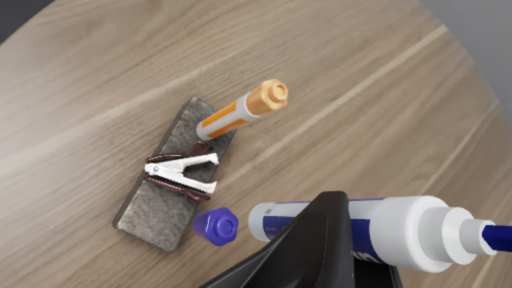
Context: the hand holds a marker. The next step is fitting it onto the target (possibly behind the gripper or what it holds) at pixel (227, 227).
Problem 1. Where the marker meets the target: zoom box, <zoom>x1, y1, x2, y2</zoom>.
<zoom>190, 160, 310, 280</zoom>
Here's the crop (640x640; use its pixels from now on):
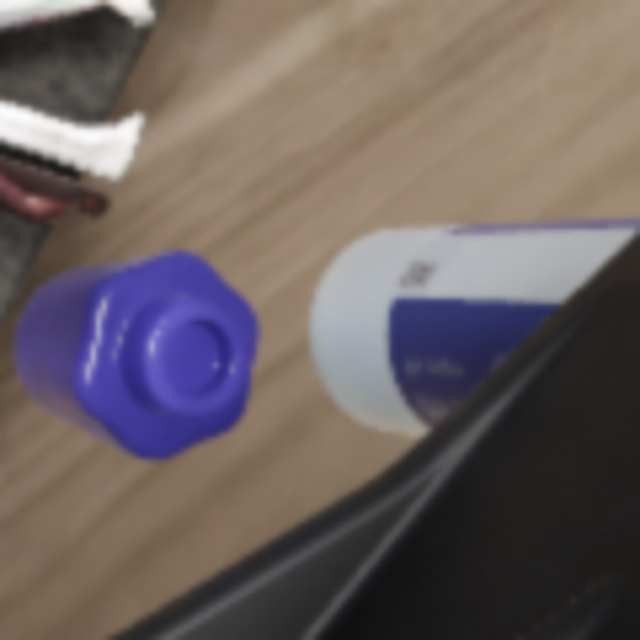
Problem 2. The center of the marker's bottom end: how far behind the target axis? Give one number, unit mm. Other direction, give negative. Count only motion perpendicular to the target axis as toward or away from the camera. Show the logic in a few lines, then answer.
Leading end at (398, 328), target at (199, 358)
Gap along the axis ≈ 13.8 mm
Pushed straight on, it lands at (324, 323)
Its miss has a component of 120.9 px away from the viewer
Scale that way ≈ 9.52 px/mm
Offset = 120.9 / 9.52 = 12.7 mm
Answer: 12.7
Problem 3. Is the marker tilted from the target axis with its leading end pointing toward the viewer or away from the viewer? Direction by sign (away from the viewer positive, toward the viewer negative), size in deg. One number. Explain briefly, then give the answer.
If it were straight, the marker would be seen about 31° from end-on
It's seen about 26° from end-on
Its tail end leans 31 - 26 = 5° toward the viewer, so its leading end points away from the viewer
Answer: 5
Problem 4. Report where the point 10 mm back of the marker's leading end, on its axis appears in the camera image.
(449, 332)
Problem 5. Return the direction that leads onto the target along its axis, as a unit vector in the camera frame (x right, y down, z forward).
[-0.49, 0.16, 0.86]
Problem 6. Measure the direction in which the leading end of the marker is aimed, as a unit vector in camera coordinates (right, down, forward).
[-0.41, 0.18, 0.89]
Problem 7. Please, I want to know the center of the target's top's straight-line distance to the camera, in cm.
17.1 cm
